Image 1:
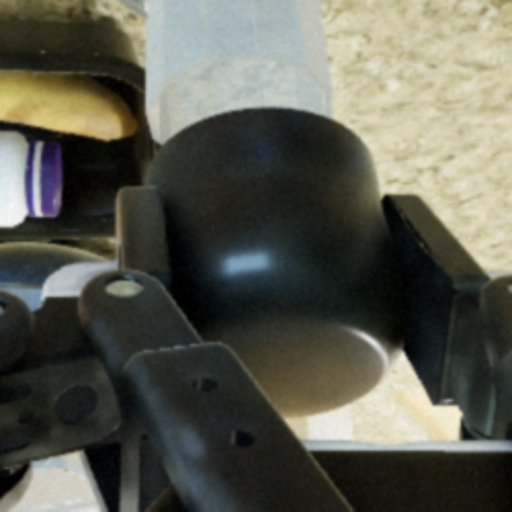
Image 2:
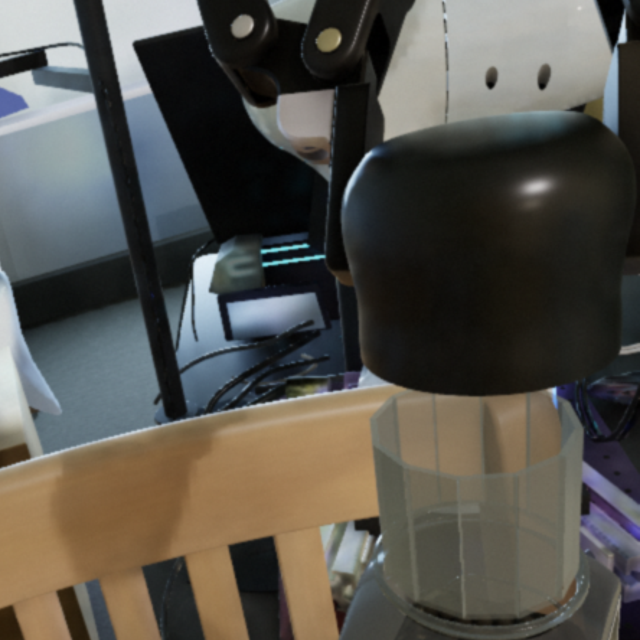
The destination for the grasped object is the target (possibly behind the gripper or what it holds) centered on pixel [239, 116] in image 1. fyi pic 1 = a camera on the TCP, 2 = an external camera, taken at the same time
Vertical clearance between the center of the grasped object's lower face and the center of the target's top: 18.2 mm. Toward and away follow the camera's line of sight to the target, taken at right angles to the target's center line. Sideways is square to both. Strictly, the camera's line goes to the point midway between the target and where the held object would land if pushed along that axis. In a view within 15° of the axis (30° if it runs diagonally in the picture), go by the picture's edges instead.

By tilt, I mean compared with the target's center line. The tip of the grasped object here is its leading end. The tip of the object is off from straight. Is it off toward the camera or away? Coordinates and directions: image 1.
away
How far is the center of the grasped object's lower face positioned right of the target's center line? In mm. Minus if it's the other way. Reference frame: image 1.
2.9
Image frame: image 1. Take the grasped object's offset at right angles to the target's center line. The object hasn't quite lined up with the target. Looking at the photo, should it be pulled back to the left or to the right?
It should be pulled back to the left.
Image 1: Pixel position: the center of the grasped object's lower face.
(259, 185)
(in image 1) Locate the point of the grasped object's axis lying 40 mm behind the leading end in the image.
(275, 368)
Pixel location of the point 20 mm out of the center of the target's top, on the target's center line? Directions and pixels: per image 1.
(245, 194)
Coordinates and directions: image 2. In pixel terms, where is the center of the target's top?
(470, 423)
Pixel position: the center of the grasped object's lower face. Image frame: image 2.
(483, 344)
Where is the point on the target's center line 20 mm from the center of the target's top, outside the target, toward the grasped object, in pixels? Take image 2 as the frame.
(467, 338)
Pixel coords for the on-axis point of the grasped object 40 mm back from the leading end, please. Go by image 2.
(476, 141)
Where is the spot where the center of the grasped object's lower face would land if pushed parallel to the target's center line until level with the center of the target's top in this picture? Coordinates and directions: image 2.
(485, 421)
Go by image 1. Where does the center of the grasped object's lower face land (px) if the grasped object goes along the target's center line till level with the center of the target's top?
(253, 114)
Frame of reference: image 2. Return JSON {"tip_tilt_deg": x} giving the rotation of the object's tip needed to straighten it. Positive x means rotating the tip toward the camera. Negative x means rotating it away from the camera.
{"tip_tilt_deg": -4}
